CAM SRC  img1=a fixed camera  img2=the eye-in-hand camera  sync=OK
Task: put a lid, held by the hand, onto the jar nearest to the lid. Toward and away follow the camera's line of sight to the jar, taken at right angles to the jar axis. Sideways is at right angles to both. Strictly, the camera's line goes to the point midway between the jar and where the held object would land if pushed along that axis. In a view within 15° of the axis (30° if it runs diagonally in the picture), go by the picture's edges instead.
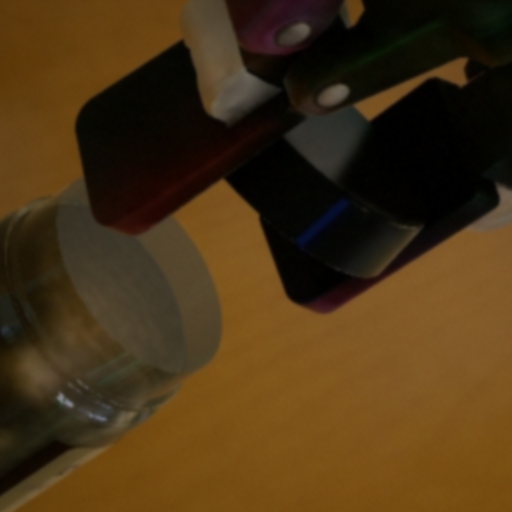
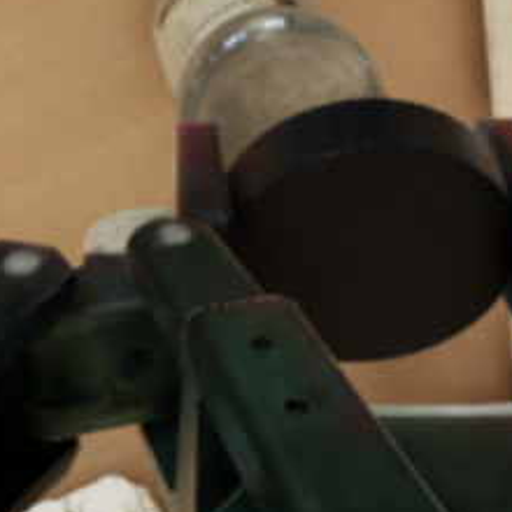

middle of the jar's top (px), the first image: (140, 272)
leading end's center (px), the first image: (276, 175)
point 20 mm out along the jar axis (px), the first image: (229, 210)
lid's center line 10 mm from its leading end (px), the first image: (319, 129)
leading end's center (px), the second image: (357, 212)
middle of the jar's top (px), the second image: (299, 141)
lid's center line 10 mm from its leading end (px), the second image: (368, 260)
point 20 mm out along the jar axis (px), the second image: (327, 186)
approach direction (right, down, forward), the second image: [-0.10, -0.27, 0.96]
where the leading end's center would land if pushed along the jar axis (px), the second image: (309, 137)
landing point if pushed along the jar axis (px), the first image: (133, 274)
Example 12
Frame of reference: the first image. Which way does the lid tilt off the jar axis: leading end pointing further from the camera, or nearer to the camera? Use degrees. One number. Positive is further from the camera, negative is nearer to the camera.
-15
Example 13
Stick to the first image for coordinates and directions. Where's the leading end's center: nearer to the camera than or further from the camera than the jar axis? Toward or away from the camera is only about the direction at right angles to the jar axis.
nearer
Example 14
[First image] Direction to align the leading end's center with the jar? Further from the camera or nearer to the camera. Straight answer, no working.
further
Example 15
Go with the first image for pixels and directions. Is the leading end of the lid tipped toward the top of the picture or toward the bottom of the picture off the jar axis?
down
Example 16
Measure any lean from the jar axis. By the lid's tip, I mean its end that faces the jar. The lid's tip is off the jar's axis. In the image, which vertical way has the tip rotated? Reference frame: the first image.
Down
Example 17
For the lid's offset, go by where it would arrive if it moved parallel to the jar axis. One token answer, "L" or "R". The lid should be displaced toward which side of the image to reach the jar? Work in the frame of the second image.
L
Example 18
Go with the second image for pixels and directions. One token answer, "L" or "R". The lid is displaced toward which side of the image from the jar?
R
